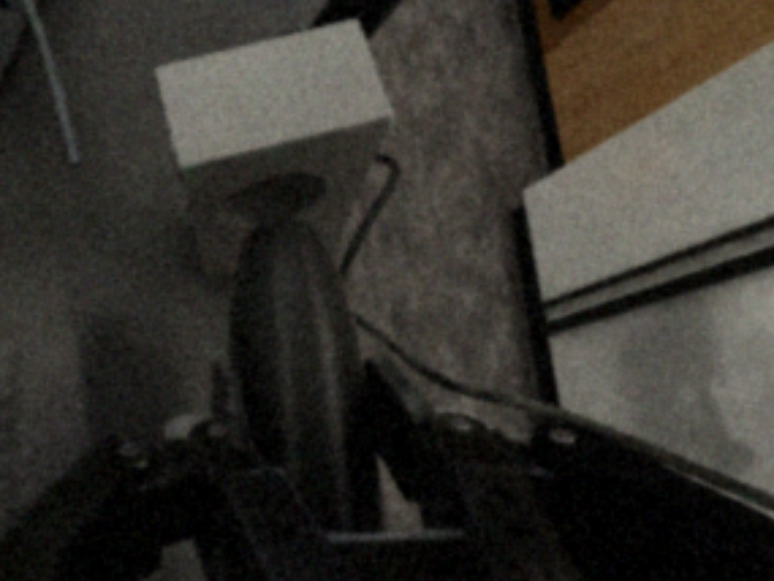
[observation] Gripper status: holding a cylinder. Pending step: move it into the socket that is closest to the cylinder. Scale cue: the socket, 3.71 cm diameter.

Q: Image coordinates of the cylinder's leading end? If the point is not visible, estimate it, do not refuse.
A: [281, 235]
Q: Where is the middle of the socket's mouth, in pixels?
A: [271, 202]
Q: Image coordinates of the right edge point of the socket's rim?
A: [328, 185]
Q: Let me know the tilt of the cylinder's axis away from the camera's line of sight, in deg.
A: 64
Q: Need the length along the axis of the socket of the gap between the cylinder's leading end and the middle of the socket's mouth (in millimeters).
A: 11.8
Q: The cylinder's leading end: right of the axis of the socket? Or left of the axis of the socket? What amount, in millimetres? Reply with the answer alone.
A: 0.0 mm
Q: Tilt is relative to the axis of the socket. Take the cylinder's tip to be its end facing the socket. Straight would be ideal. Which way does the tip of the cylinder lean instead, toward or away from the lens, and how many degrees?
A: Away from the lens, 6°
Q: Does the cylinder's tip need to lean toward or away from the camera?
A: It needs to lean toward the camera.
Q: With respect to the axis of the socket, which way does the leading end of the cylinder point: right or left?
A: Right
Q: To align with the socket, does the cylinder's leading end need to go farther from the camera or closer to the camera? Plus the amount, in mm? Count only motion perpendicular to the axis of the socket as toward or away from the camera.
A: Unclear from this view: somewhere between 2.0 mm closer and 8.0 mm farther. I'd look again from closer, or from another side.
